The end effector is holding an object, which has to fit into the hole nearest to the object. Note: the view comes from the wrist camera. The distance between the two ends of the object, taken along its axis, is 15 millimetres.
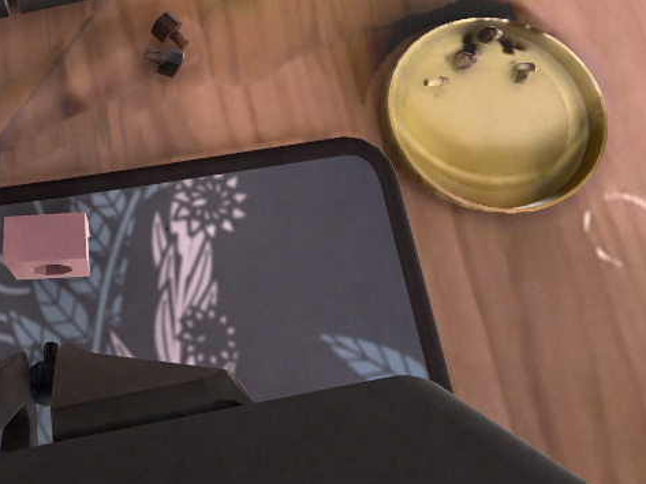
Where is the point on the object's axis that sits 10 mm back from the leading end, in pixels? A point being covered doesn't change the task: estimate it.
(49, 382)
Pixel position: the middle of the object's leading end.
(51, 345)
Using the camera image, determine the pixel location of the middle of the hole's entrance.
(51, 270)
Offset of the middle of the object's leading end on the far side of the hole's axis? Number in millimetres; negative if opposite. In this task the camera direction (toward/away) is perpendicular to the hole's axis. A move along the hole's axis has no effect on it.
+8
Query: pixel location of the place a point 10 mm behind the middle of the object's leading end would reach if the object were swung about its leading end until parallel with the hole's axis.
(52, 386)
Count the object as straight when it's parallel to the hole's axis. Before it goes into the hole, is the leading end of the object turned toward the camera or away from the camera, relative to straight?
away
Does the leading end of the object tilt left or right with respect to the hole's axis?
Right
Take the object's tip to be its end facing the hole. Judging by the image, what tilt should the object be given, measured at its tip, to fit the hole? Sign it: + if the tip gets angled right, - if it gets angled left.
-4°
